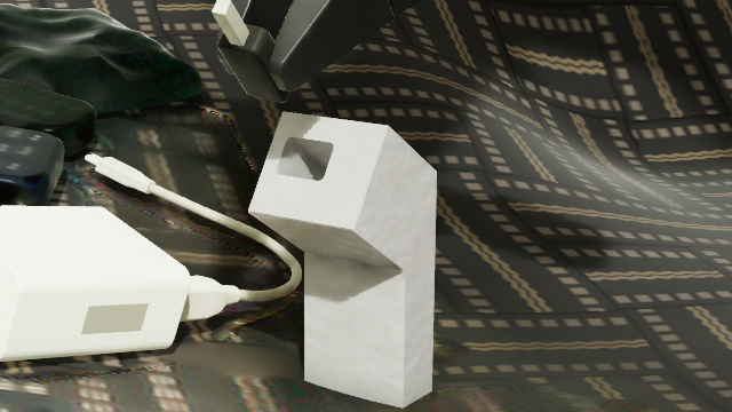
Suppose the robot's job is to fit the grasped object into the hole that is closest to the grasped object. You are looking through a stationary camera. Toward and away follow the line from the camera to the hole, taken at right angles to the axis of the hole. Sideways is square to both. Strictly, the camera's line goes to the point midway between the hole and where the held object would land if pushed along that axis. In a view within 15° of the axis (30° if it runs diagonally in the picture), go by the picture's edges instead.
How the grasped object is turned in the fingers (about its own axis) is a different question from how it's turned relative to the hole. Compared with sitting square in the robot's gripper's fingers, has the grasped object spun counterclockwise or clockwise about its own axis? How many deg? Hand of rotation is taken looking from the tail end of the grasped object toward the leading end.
Counterclockwise, 4 degrees
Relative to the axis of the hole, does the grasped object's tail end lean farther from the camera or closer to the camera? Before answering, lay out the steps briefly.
Leading end at (272, 89)
30 mm back along its center line: (232, 21)
If it were straight, that would be at (205, 31)
The difference has a component of 11.4 px closer to the camera
At about 3.33 px/mm, that's 11.4 / 3.33 = 3.4 mm
Its tail end leans asin(3.4 / 30) = 7° that way, so its leading end points farther from the camera
Answer: Closer
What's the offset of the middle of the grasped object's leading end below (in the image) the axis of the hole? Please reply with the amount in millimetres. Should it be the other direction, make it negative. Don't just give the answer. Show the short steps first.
Leading end at (272, 89), hole at (304, 158)
Gap along the axis ≈ 20.7 mm
Pushed straight in, it lands at (313, 124)
Its miss has a component of 31.7 px up in the image
Scale that way ≈ 4.01 px/mm
Offset = 31.7 / 4.01 = 7.9 mm
Answer: -7.9
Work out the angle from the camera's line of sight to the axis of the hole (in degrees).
38 degrees
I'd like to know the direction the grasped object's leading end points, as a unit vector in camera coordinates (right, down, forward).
[0.24, 0.43, 0.87]
